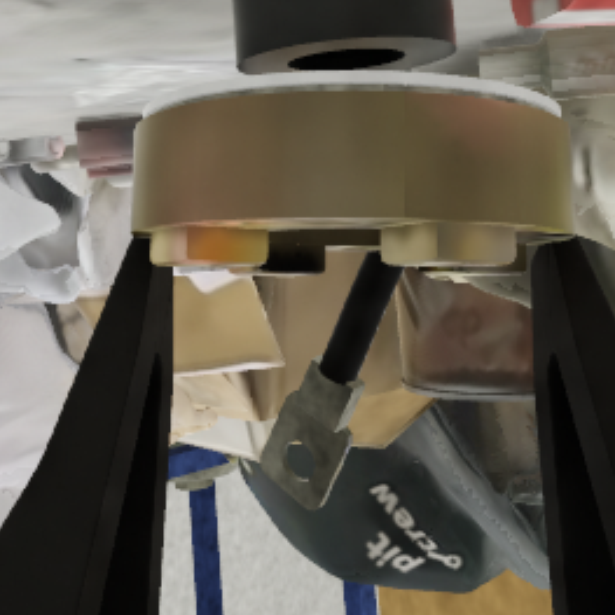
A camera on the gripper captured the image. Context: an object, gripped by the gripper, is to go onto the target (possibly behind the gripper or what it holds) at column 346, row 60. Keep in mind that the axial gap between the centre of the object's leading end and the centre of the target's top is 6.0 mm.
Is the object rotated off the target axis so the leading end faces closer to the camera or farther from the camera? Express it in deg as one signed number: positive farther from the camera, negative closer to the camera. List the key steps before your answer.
If it were straight, the object would be seen about 84° from end-on
It's seen about 79° from end-on
Its tail end leans 84 - 79 = 5° closer to the camera, so its leading end points farther from the camera
Final answer: +5

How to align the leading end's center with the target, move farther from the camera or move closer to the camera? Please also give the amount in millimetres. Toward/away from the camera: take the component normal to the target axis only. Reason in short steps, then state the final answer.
Leading end at [349, 119], target at [346, 60]
Gap along the axis ≈ 6.0 mm
Pushed straight on, it lands at [345, 73]
Its miss has a component of 13.1 px farther from the camera
Scale that way ≈ 1.34 px/mm
Offset = 13.1 / 1.34 = 9.8 mm
Final answer: closer, 9.8 mm

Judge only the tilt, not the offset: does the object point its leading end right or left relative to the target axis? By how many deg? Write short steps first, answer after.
Leading end at [349, 119]
50 mm back along its center line: [350, 537]
If it were straight, that would be at [384, 527]
The difference has a component of 34.0 px left
At about 8.38 px/mm, that's 34.0 / 8.38 = 4.1 mm
Its tail end leans asin(4.1 / 50) = 5° that way, so its leading end points right
Final answer: right, 5 deg

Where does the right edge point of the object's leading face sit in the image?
[557, 118]

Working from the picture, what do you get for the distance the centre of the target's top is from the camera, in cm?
11.6 cm

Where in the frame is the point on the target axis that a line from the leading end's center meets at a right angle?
[350, 110]
